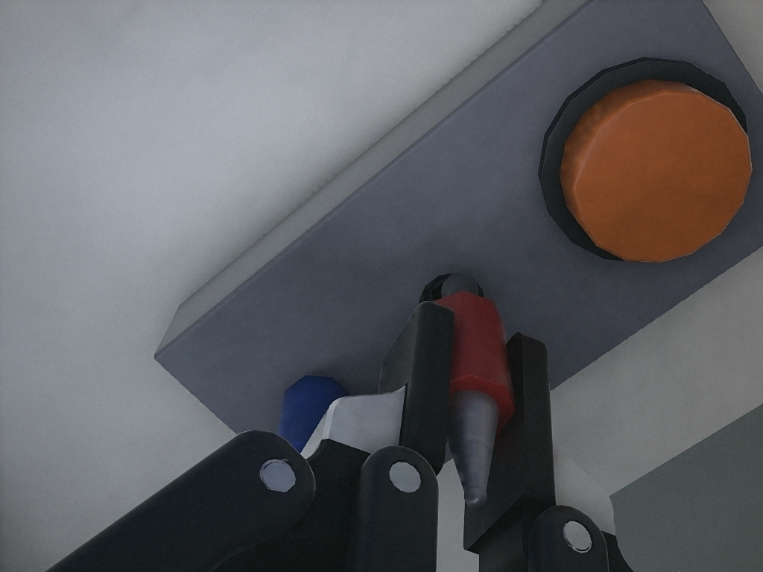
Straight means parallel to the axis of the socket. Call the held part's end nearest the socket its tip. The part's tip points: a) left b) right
b

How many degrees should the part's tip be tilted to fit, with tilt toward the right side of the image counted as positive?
-5°

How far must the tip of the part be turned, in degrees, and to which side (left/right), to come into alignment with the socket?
5 degrees, left

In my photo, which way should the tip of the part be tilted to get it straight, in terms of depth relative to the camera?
Away from the camera

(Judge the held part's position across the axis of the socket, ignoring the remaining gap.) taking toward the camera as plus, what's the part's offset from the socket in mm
+6.5 mm

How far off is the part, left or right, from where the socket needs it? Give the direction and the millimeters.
2.7 mm right
